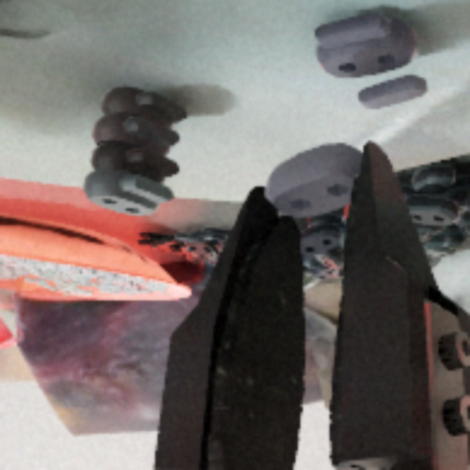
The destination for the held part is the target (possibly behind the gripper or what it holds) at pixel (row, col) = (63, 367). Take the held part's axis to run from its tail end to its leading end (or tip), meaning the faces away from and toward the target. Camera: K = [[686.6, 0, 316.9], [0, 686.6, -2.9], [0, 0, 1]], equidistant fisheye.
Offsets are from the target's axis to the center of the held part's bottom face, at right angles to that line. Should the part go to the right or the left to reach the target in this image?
The right

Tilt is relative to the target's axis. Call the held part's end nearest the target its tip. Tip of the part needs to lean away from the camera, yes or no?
No

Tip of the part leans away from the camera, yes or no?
Yes
